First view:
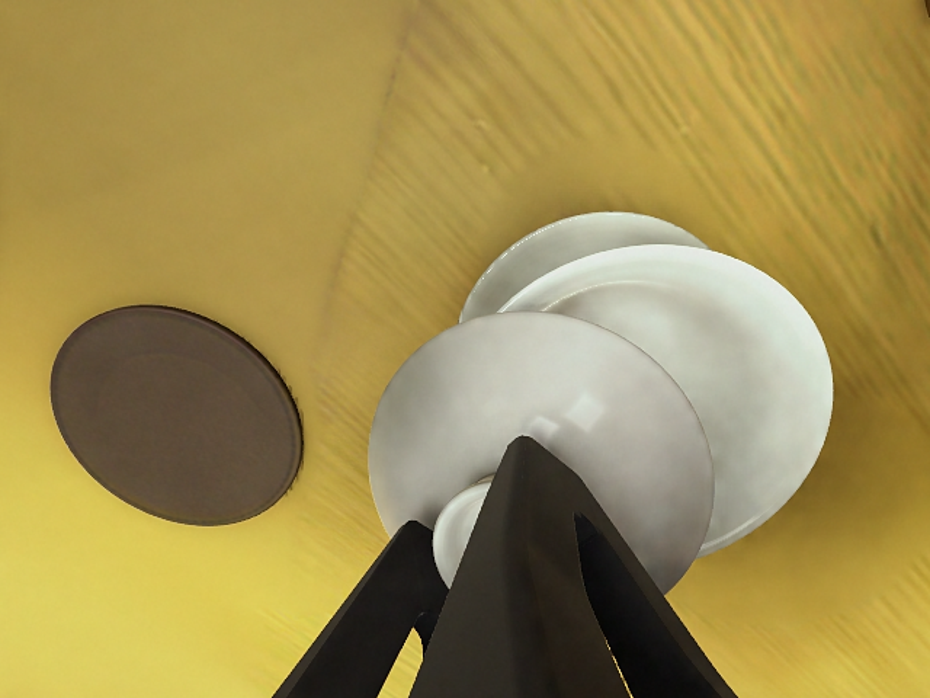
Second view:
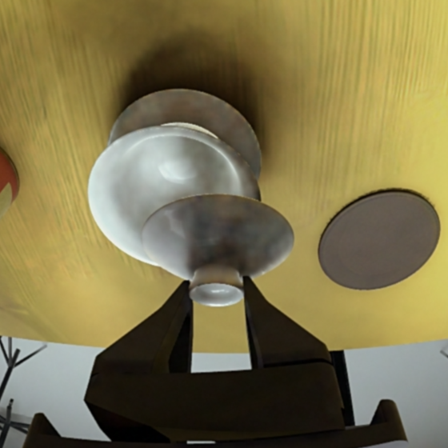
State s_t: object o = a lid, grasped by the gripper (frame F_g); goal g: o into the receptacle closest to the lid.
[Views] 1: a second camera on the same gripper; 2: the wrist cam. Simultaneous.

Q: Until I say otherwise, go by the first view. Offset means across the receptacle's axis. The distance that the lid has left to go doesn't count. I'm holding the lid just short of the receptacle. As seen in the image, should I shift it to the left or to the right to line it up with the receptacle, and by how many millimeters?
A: To the right, 25.7 mm

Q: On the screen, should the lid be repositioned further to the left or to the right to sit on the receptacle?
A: It should be repositioned further to the right.

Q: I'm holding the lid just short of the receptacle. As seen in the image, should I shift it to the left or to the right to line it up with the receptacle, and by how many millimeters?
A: To the right, 25.7 mm

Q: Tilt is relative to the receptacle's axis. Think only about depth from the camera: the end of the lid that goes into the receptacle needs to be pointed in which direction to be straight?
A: Toward the camera

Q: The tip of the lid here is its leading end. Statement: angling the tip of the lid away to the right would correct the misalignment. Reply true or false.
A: false
